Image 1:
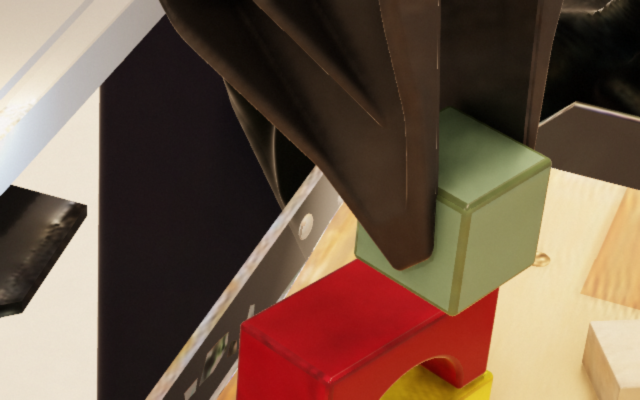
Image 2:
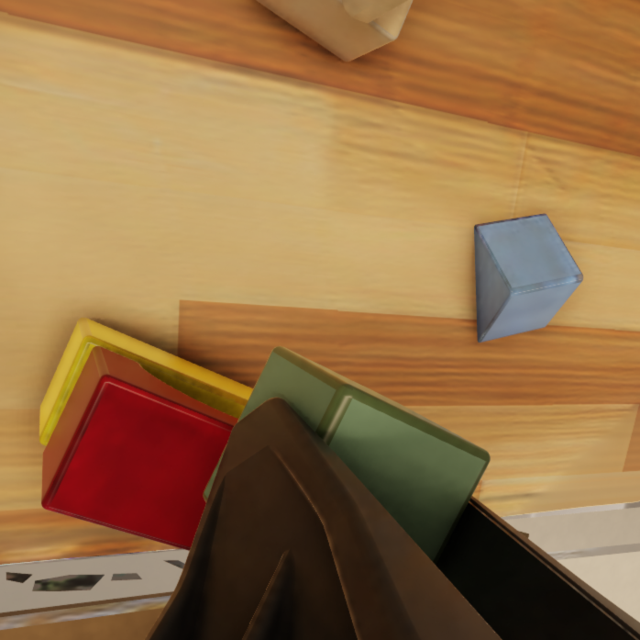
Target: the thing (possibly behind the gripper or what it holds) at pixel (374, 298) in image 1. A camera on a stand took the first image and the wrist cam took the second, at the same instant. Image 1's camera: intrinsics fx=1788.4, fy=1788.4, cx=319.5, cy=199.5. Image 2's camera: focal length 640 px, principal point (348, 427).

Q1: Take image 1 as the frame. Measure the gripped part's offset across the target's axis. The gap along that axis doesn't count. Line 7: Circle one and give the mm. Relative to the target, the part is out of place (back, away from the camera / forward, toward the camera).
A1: Forward, toward the camera, 14 mm
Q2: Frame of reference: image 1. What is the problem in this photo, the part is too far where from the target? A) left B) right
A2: B
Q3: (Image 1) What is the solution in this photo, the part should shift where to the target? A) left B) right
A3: A
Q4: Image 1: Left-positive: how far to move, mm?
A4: 15 mm
